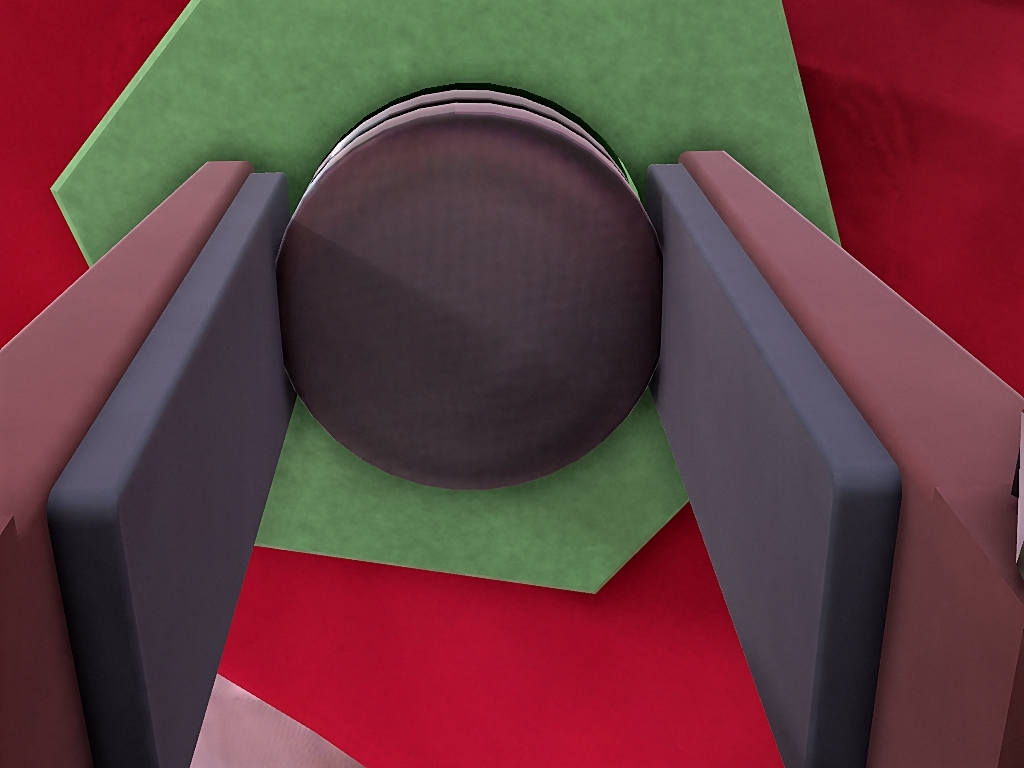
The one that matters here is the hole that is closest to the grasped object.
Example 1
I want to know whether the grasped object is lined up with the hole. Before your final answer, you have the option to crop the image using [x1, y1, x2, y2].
[170, 0, 800, 630]
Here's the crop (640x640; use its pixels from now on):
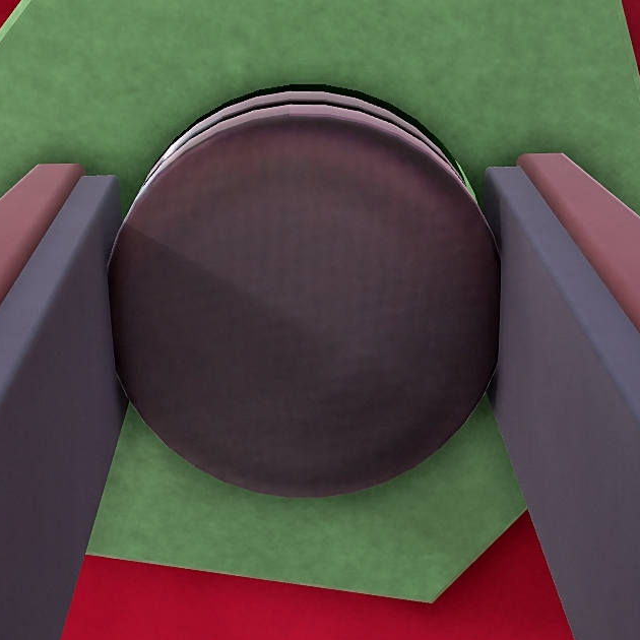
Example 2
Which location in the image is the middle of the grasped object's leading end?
(305, 274)
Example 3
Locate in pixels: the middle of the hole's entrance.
(307, 268)
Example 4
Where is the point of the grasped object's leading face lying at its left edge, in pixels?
(123, 288)
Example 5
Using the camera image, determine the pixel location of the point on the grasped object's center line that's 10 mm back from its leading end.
(306, 308)
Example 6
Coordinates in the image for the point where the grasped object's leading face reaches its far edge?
(318, 440)
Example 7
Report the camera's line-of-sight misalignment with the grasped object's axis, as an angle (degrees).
16°
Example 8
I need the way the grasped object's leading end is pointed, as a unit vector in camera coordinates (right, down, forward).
[-0.04, -0.37, 0.93]
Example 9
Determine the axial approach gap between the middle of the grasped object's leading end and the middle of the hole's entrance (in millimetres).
8.3 mm
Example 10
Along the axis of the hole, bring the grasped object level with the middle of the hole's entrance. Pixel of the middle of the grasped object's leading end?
(303, 249)
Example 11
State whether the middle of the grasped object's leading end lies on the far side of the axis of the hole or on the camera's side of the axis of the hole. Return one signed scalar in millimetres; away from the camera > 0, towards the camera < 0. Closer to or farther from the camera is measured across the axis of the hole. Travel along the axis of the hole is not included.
-1.9
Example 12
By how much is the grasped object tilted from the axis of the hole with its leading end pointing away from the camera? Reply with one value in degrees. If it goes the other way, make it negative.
1
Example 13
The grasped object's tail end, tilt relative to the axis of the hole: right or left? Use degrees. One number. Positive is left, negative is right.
1
